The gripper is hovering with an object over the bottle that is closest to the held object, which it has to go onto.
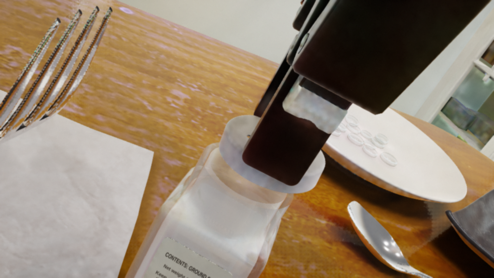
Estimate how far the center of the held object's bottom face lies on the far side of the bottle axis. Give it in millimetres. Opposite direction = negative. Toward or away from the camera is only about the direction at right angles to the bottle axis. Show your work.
Lower end at (268,161), bottle at (248,173)
Gap along the axis ≈ 2.9 mm
Pushed straight on, it lands at (265,166)
Its miss has a component of 14.3 px further from the camera
Scale that way ≈ 1.24 px/mm
Offset = 14.3 / 1.24 = 11.5 mm
Answer: 11.5

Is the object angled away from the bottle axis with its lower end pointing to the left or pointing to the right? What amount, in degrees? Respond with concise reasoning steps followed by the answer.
Lower end at (268,161)
10 mm back along its center line: (277,139)
If it were straight, that would be at (280,140)
The difference has a component of 3.0 px to the left
At about 2.66 px/mm, that's 3.0 / 2.66 = 1.1 mm
Its top leans asin(1.1 / 10) = 6° that way, so its lower end points to the right
Answer: 6° right
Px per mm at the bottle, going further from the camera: 1.3
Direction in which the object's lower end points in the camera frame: [-0.33, 0.83, 0.44]
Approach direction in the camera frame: [-0.44, 0.79, 0.43]
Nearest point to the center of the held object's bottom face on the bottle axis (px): (252,167)
